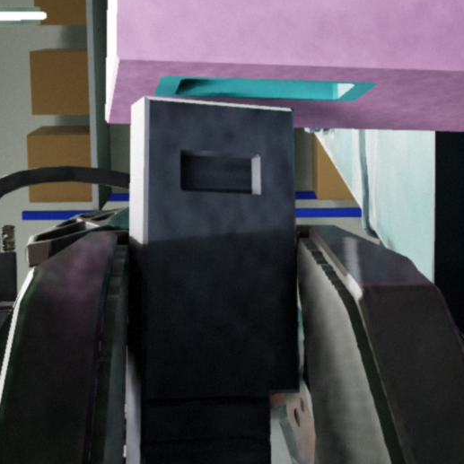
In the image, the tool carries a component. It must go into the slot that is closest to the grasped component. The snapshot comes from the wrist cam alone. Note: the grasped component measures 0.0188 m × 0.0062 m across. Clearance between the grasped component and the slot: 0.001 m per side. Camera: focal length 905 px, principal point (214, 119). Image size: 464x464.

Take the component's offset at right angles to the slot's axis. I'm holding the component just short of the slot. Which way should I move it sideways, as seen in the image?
Right.

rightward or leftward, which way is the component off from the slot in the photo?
leftward
